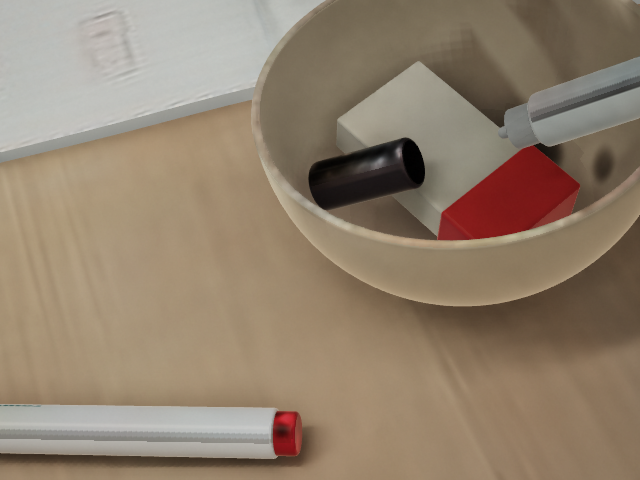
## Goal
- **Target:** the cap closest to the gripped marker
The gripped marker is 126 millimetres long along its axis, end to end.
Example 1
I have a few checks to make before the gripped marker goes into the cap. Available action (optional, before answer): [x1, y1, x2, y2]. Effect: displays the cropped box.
[350, 0, 640, 290]
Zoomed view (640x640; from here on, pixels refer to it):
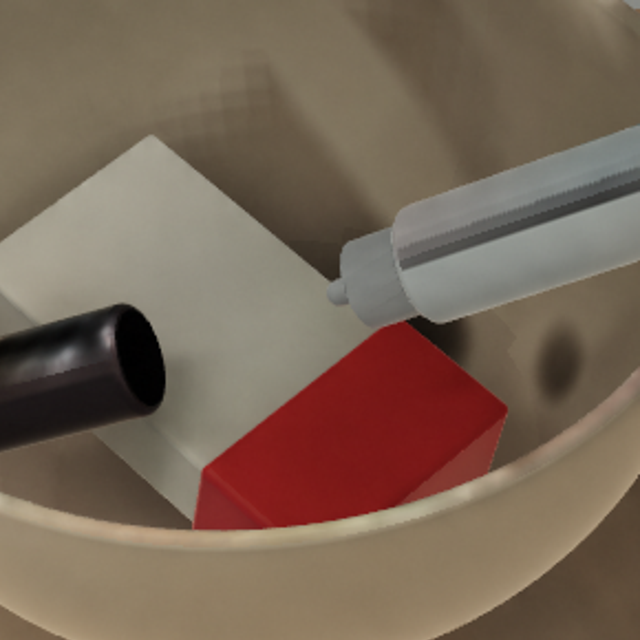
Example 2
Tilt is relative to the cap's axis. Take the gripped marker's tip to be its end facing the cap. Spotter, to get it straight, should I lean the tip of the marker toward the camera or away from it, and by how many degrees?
Toward the camera, 7°
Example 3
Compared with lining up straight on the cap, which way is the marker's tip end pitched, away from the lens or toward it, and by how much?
Away from the lens, 7°
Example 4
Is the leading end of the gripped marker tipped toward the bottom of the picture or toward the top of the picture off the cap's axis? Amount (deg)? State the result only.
Down, 3°
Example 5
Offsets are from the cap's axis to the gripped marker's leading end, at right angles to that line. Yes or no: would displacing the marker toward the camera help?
Yes
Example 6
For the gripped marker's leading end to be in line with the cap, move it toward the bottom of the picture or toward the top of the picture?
Down
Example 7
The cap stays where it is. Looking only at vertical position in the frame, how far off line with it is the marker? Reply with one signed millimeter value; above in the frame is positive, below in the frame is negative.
+1.4 mm
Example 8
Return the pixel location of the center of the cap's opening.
(141, 357)
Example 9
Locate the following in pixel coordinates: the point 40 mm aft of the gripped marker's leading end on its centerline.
(622, 198)
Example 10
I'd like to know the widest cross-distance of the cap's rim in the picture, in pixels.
100 px
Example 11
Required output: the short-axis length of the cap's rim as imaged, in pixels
41 px
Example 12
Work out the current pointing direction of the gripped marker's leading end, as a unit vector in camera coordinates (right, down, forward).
[-0.77, 0.24, 0.59]
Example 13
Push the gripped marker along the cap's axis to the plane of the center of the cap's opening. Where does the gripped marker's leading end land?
(152, 343)
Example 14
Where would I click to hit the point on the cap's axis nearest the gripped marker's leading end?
(318, 310)
